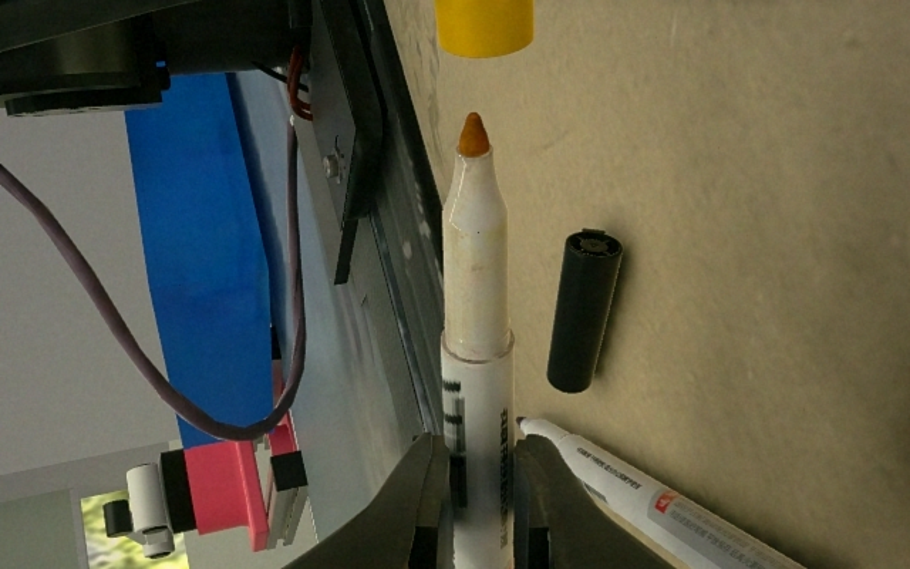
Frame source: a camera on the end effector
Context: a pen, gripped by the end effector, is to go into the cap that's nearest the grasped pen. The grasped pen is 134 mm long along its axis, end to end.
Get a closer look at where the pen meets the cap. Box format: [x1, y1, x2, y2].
[340, 0, 710, 370]
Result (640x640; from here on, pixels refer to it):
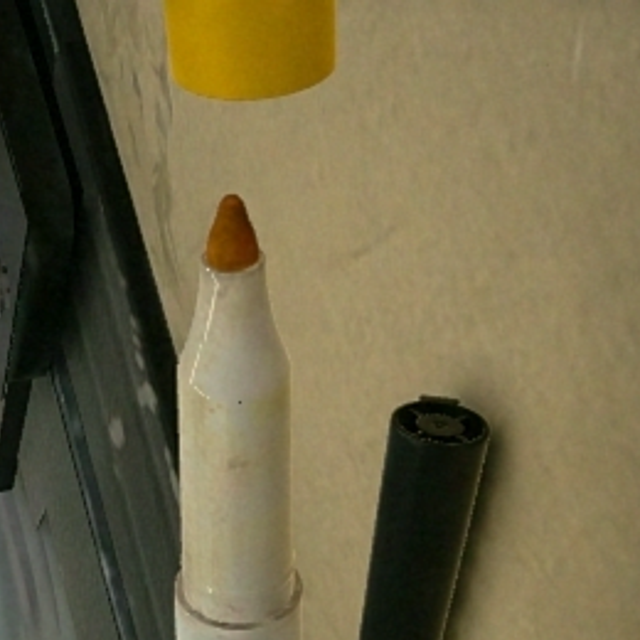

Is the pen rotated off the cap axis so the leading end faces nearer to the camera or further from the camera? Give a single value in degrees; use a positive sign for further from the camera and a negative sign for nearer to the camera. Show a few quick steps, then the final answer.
Leading end at [232, 196]
30 mm back along its center line: [238, 549]
If it were straight, that would be at [260, 561]
The difference has a component of 12.9 px further from the camera
At about 8.24 px/mm, that's 12.9 / 8.24 = 1.6 mm
Its back end leans asin(1.6 / 30) = 3° that way, so its leading end points nearer to the camera
Answer: -3

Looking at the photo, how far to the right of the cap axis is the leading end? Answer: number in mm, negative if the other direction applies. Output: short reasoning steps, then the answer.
Leading end at [232, 196], cap at [253, 67]
Gap along the axis ≈ 6.0 mm
Pushed straight in, it lands at [225, 108]
Its miss has a component of 31.6 px to the left
Scale that way ≈ 15.73 px/mm
Offset = 31.6 / 15.73 = 2.0 mm
Answer: -2.0

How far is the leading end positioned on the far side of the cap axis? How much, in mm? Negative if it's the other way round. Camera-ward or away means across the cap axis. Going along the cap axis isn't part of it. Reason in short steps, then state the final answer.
Leading end at [232, 196], cap at [253, 67]
Gap along the axis ≈ 6.0 mm
Pushed straight in, it lands at [225, 108]
Its miss has a component of 38.4 px nearer to the camera
Scale that way ≈ 6.19 px/mm
Offset = 38.4 / 6.19 = 6.2 mm
Answer: -6.2

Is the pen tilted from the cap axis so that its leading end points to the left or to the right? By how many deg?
3° right

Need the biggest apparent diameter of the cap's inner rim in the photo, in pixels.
143

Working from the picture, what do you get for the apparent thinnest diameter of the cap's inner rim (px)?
55

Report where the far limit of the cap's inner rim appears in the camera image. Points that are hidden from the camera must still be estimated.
[251, 41]

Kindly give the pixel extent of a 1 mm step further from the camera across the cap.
5.9

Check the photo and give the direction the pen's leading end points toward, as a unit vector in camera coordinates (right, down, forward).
[-0.03, -0.78, -0.63]
